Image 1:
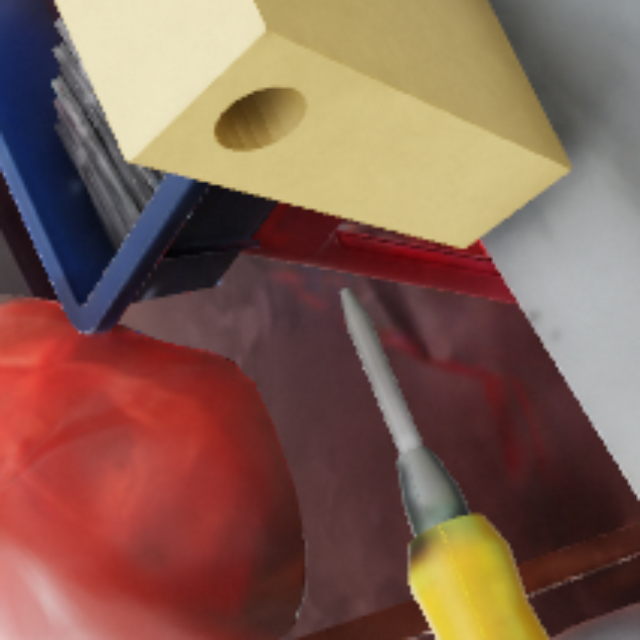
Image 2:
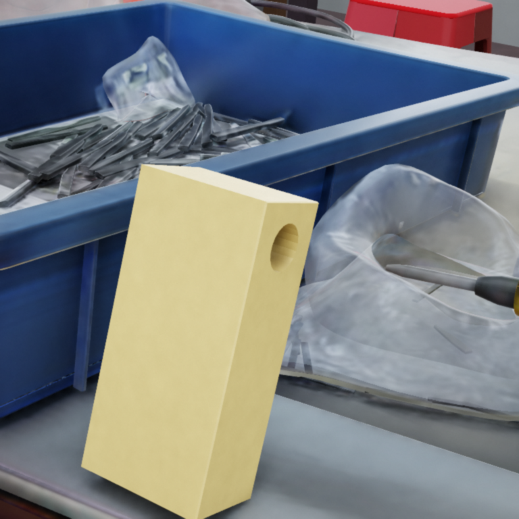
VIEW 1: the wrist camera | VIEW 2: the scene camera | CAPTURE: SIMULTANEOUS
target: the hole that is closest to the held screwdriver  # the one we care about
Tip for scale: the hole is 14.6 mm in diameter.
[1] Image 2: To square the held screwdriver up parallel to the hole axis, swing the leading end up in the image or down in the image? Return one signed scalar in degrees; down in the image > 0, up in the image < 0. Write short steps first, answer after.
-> Leading end at (386, 267)
30 mm back along its center line: (491, 288)
If it were straight, that would be at (488, 299)
The difference has a component of 11.7 px up in the image
At about 3.84 px/mm, that's 11.7 / 3.84 = 3.0 mm
Its tail end leans asin(3.0 / 30) = 6° that way, so its leading end points down in the image
Answer: -6
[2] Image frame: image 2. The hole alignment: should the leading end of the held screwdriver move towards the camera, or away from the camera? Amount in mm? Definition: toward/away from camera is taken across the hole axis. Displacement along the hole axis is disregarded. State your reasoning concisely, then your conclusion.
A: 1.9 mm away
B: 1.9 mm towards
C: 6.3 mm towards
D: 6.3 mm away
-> Image 2: leading end at (386, 267), hole at (284, 248)
Image 1: leading end at (345, 291), hole at (261, 119)
Let g be the gap along the axis, d the offset away from image 2's camera, and s the offset downward in image 2
s ≈ -3.5 mm
In image 2 it looks 28.3 mm out along the axis: 0.88 g + 0.48 d = 28.3
In image 1 it looks 0.6 mm across the axis (right is positive): 0.94 d + 0.34 s = 0.6
Solving: g = 31.1 mm, d = 1.9 mm
Answer: B
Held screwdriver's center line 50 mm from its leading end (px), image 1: (480, 615)
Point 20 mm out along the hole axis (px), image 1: (315, 236)
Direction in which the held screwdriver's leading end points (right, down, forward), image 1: [-0.38, -0.89, 0.23]
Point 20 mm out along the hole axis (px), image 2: (344, 267)
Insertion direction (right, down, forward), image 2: [-0.83, -0.28, 0.49]
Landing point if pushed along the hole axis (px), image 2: (291, 237)
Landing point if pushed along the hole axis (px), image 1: (258, 104)
